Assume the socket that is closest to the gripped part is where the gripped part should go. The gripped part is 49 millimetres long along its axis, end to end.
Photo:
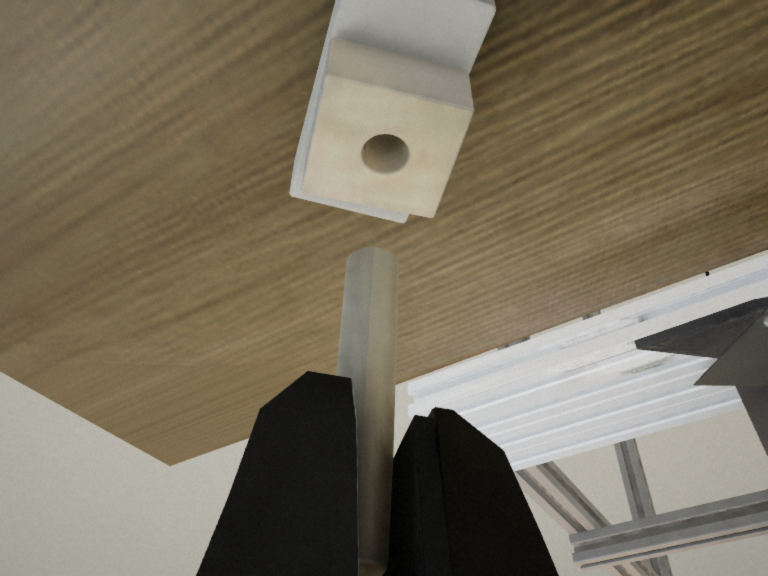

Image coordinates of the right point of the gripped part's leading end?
(399, 264)
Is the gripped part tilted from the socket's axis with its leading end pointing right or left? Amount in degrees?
Right, 2°
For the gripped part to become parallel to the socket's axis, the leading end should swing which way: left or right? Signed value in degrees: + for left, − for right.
2
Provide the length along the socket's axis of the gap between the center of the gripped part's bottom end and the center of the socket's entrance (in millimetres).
34.9 mm
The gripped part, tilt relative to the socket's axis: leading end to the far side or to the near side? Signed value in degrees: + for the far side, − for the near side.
-5
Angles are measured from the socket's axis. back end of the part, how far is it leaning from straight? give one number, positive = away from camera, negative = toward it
+5°
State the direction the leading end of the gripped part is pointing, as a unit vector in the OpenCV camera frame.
[0.04, -0.79, 0.61]
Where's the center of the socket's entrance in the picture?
(385, 155)
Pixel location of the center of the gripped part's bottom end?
(372, 263)
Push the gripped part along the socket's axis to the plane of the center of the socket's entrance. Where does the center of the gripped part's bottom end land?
(376, 140)
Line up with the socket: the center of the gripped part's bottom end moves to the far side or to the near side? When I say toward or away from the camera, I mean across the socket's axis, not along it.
Far side
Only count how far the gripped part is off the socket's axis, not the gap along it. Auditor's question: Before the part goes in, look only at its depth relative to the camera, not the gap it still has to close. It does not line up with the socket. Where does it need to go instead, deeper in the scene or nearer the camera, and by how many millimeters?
Deeper in the scene, 3.5 mm
